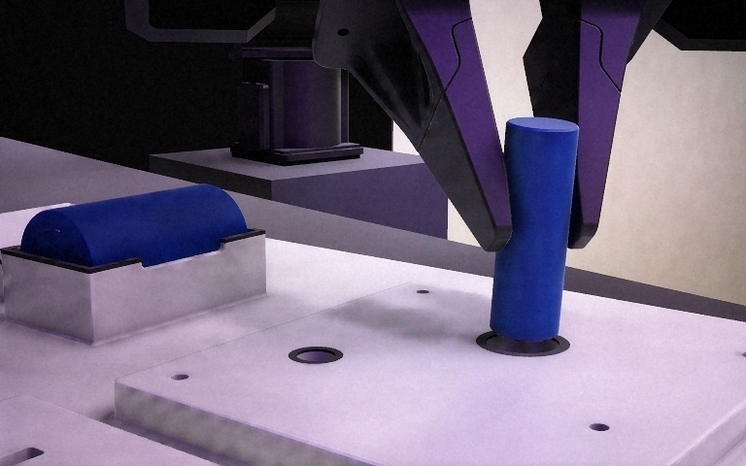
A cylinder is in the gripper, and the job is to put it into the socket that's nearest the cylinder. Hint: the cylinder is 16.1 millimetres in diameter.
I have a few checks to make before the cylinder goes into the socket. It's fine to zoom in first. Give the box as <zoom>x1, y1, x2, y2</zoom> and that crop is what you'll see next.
<zoom>346, 66, 746, 466</zoom>
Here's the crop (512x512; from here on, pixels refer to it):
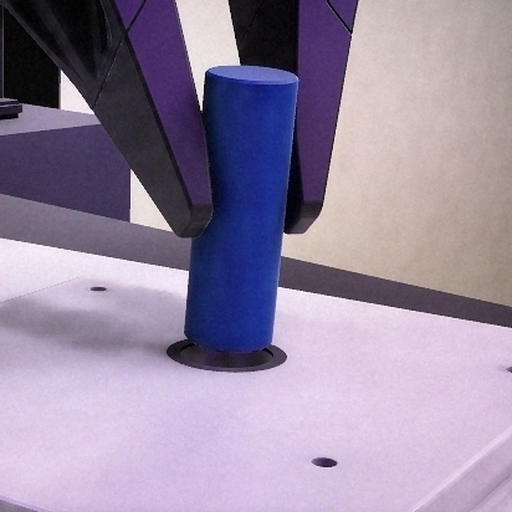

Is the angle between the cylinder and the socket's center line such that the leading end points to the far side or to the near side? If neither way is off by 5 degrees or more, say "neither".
neither

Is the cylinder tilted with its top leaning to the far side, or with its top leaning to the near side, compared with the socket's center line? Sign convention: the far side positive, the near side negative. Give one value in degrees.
-4

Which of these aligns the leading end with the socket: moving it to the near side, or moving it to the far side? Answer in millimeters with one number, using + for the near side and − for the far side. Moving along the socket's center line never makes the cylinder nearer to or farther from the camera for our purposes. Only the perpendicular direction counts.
-0.4

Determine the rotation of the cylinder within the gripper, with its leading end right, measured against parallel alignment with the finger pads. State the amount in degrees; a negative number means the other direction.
-1

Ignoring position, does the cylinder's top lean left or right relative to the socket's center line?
right

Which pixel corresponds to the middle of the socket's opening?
[226, 353]

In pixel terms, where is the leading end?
[227, 338]

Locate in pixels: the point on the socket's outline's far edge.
[226, 339]

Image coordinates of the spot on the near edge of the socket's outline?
[225, 367]

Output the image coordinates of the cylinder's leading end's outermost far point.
[228, 323]

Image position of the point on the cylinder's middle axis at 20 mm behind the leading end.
[237, 233]

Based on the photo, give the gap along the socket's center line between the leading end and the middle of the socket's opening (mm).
3.1

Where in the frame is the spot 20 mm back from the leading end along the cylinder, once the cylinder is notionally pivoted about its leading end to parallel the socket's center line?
[231, 231]

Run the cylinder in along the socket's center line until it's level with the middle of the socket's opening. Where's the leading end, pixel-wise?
[227, 354]

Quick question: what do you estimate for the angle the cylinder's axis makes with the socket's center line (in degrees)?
5
